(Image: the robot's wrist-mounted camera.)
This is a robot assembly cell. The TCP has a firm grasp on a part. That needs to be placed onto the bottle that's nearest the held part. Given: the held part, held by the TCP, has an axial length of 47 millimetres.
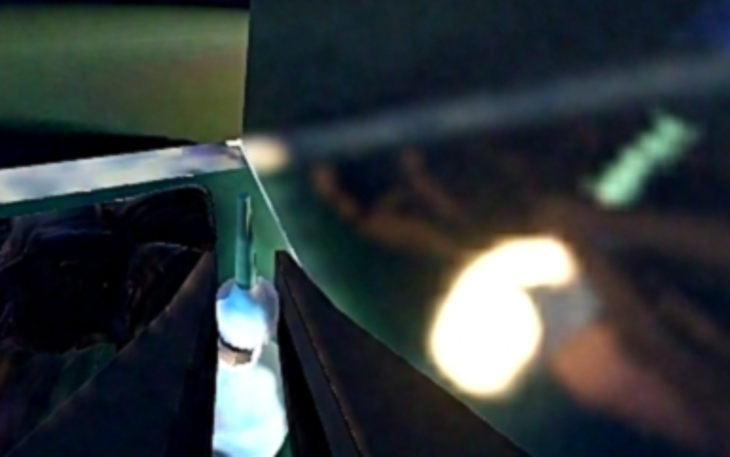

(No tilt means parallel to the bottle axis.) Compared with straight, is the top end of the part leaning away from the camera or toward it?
Toward

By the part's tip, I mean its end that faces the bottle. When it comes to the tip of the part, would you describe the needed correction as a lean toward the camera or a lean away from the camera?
Toward

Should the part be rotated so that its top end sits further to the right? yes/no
yes

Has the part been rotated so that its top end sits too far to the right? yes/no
no
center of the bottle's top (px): [238, 331]
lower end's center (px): [247, 320]
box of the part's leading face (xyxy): [216, 293, 278, 350]
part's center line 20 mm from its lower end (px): [246, 276]
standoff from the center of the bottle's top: 5.6 mm
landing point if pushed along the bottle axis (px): [245, 331]
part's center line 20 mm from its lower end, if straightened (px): [259, 275]
